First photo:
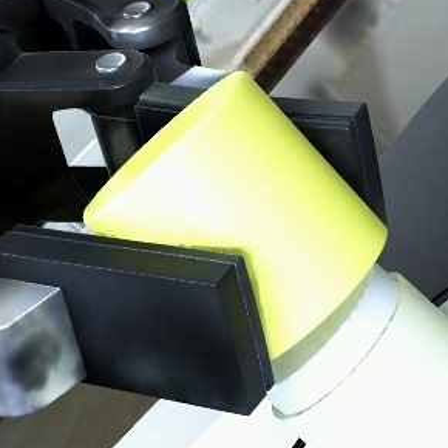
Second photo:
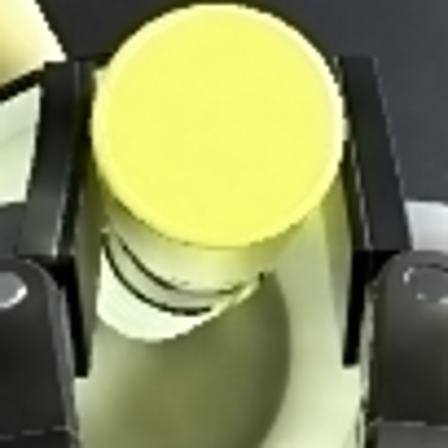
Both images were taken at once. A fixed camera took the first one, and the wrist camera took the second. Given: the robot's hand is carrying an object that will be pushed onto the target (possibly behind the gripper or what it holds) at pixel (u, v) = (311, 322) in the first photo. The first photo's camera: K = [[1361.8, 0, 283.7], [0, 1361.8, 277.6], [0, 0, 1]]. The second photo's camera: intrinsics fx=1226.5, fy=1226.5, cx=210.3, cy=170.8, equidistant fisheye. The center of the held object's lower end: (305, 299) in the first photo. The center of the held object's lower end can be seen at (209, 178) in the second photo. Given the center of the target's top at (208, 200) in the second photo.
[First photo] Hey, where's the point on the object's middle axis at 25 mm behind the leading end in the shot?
(184, 167)

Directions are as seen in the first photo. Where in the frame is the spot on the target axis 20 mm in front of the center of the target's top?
(205, 231)

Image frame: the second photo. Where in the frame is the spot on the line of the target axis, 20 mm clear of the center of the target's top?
(229, 175)

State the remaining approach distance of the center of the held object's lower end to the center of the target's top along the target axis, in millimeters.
3.3 mm

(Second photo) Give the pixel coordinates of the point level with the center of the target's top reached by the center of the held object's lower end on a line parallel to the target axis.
(206, 182)

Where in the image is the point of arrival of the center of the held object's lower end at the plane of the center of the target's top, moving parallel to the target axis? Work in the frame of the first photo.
(322, 314)

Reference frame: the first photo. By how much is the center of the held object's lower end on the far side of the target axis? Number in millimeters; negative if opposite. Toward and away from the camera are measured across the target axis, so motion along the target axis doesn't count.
-1.7

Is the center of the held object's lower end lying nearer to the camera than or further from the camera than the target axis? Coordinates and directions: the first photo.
nearer

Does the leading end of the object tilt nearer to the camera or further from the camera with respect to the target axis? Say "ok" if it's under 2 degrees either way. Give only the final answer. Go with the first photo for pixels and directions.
ok

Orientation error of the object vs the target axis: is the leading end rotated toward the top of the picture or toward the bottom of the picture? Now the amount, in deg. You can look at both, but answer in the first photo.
down, 5.9 degrees

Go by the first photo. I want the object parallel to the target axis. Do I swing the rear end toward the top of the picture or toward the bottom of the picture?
down
